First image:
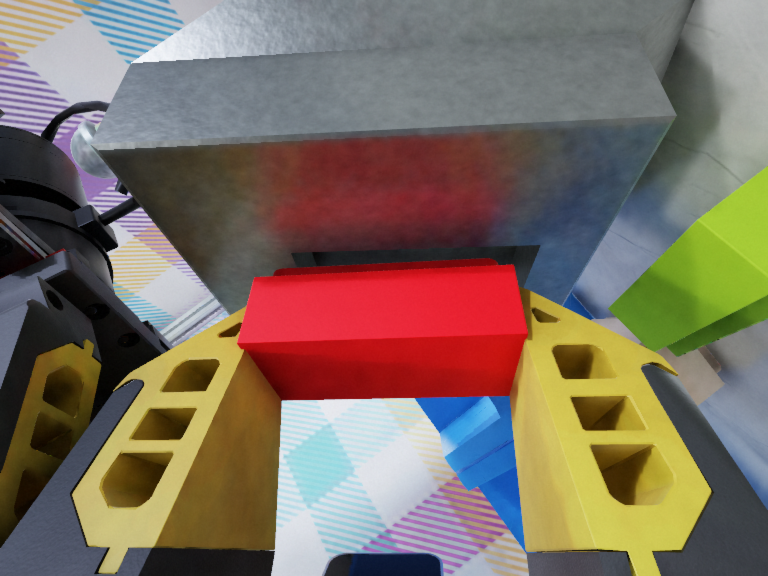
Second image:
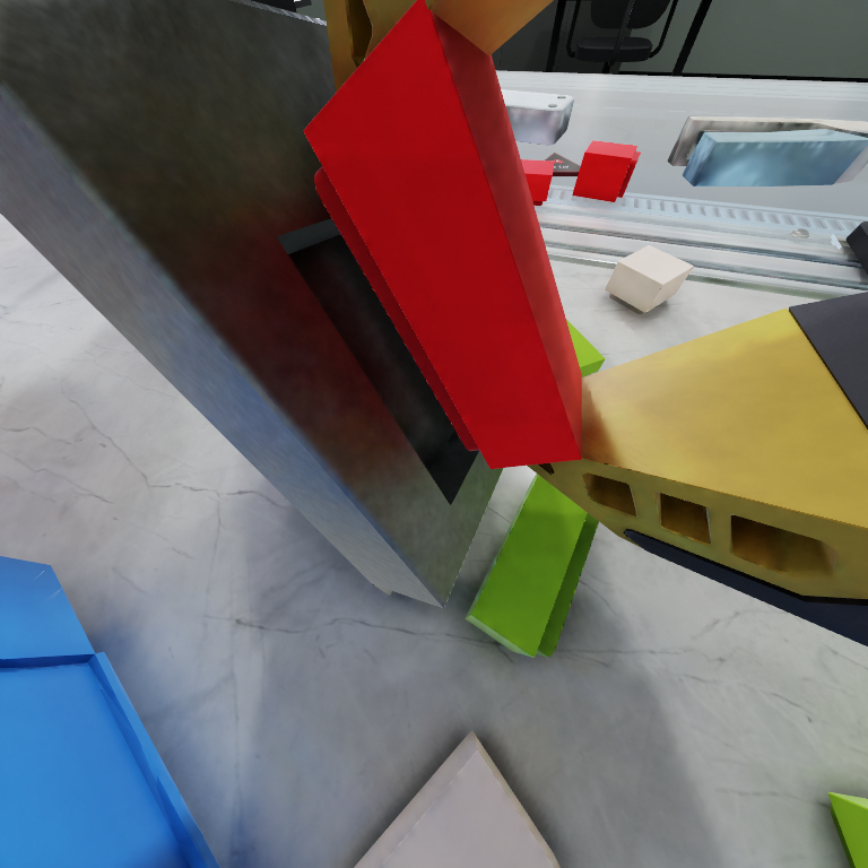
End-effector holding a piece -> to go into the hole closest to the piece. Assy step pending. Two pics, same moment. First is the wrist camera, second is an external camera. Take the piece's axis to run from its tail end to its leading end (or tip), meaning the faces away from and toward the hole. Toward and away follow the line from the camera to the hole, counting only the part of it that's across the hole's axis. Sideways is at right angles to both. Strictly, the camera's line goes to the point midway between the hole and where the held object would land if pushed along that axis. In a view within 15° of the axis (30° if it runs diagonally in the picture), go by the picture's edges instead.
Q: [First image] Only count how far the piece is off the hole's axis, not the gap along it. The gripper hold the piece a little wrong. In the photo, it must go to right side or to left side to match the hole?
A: Right side
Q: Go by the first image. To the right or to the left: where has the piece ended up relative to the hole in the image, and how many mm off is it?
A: To the left, 8 mm
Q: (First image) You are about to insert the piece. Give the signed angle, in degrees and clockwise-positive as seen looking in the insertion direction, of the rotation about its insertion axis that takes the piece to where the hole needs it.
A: +2°
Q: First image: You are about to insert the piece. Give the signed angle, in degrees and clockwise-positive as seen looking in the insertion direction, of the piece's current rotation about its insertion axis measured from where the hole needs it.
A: -2°
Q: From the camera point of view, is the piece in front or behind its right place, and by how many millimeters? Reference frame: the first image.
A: In front, 3 mm
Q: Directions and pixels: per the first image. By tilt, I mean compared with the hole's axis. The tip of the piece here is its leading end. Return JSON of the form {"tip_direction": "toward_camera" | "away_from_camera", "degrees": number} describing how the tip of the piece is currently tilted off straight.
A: {"tip_direction": "away_from_camera", "degrees": 7}
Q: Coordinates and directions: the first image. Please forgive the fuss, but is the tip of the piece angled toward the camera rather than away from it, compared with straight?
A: No
